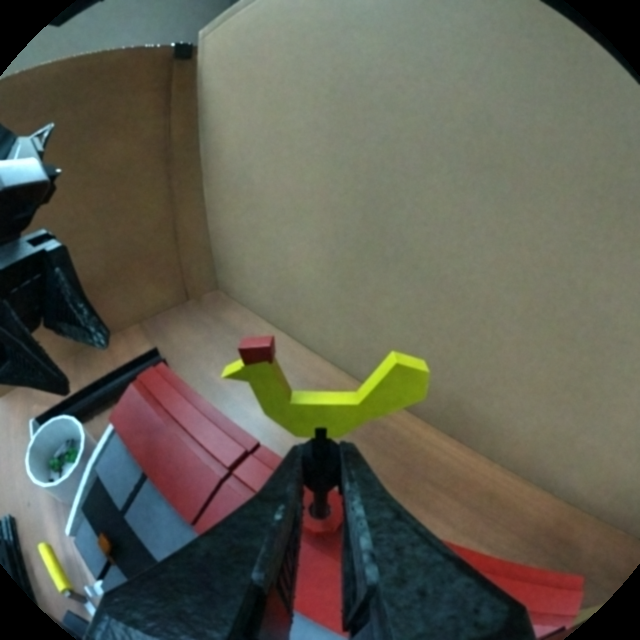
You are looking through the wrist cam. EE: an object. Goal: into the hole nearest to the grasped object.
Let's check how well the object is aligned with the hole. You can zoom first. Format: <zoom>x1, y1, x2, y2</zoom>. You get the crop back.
<zoom>260, 450, 360, 550</zoom>
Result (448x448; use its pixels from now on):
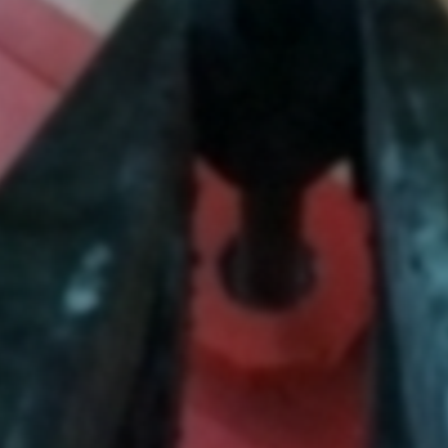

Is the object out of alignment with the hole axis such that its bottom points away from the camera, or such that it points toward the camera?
Toward

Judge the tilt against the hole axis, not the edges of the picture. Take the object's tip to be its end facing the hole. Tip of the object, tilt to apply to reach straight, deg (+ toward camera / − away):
-8°

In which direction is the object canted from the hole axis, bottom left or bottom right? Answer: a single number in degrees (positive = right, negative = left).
1

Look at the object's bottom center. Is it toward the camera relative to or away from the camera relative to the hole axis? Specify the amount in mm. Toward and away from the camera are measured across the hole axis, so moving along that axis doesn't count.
Toward, 4 mm

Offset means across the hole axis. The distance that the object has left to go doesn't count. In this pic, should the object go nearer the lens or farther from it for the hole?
Farther
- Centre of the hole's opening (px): (267, 268)
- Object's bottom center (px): (270, 300)
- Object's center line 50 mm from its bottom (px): (272, 47)
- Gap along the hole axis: 2 mm
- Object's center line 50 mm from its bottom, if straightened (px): (284, 129)
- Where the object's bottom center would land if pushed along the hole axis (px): (270, 305)
